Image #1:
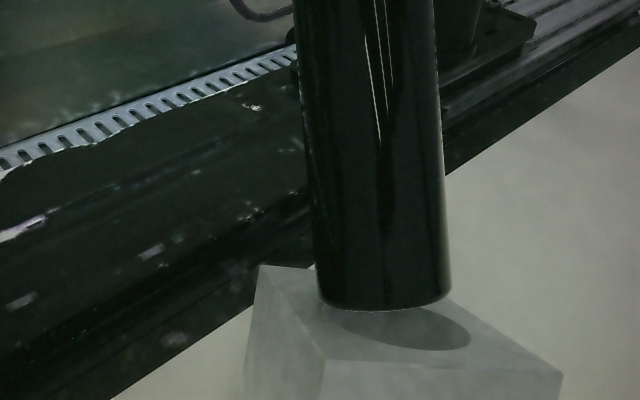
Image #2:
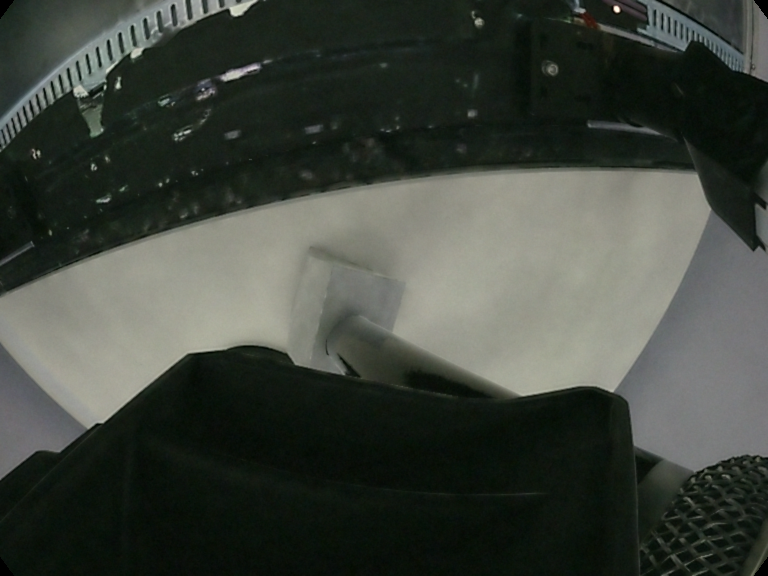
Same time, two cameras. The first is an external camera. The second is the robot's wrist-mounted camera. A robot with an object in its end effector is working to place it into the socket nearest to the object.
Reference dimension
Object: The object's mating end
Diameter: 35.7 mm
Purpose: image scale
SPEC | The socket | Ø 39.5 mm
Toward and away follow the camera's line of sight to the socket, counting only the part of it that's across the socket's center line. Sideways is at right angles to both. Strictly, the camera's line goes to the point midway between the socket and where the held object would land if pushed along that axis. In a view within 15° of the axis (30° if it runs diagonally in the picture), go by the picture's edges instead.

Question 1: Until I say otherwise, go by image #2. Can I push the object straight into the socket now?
Not yet. Swing the object's tail end 15° to the far side, pivoting on its leading end. Move the object 4 mm to the far side. Then slide it straight in.
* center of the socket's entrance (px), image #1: x=395, y=320
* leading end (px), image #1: x=384, y=295
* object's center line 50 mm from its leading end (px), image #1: x=369, y=105
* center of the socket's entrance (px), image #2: x=352, y=342
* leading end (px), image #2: x=352, y=342
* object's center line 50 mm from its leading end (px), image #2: x=378, y=363
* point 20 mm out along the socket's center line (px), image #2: x=366, y=354
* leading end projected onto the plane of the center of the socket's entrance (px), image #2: x=348, y=339
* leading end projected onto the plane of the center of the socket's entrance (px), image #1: x=380, y=316
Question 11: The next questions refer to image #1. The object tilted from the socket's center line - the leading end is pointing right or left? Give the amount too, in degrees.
right, 15°
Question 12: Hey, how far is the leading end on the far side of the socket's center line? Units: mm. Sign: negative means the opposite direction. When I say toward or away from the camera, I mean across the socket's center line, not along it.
1
